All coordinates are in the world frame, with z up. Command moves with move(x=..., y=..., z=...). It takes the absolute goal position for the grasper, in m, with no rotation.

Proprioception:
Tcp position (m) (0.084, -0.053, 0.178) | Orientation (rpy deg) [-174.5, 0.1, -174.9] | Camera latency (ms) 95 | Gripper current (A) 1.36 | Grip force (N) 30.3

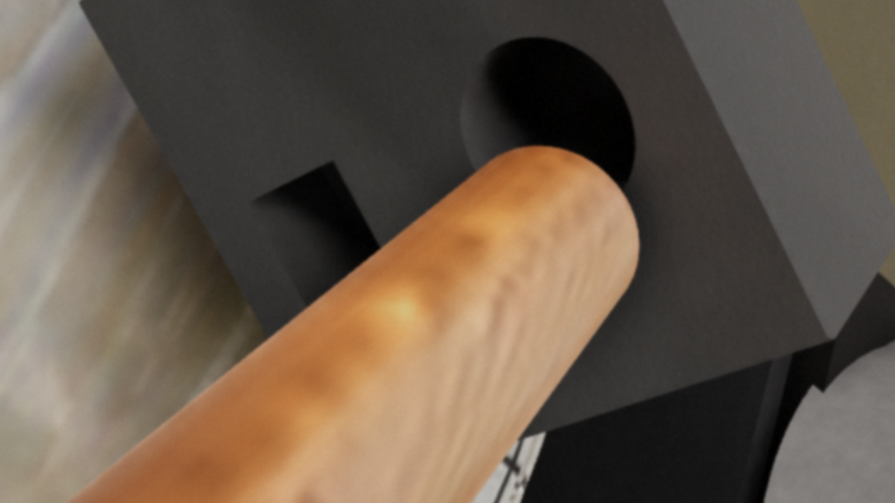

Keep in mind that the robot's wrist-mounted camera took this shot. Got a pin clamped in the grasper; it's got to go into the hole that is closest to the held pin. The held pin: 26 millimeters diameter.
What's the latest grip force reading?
30.3 N
